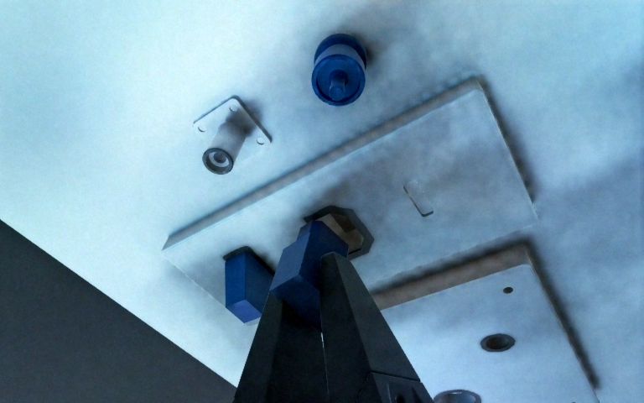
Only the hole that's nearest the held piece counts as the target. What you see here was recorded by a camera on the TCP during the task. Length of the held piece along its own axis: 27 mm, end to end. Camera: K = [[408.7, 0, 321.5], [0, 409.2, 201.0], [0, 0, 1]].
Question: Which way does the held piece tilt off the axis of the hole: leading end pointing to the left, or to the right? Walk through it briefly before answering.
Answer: Leading end at [326, 238]
20 mm back along its center line: [315, 286]
If it were straight, that would be at [321, 288]
The difference has a component of 6.2 px to the left
At about 3.58 px/mm, that's 6.2 / 3.58 = 1.7 mm
Its rear end leans asin(1.7 / 20) = 5° that way, so its leading end points to the right
=> Right

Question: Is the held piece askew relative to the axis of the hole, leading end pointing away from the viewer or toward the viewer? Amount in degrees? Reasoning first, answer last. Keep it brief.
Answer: If it were straight, the held piece would be seen about 44° from end-on
It's seen about 43° from end-on
Its rear end leans 44 - 43 = 1° toward the viewer, so its leading end points away from the viewer
=> 1° away
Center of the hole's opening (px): [342, 233]
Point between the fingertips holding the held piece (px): [311, 267]
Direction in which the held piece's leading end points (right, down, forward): [0.16, -0.60, 0.79]
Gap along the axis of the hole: 3.5 mm
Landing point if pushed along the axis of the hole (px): [327, 231]
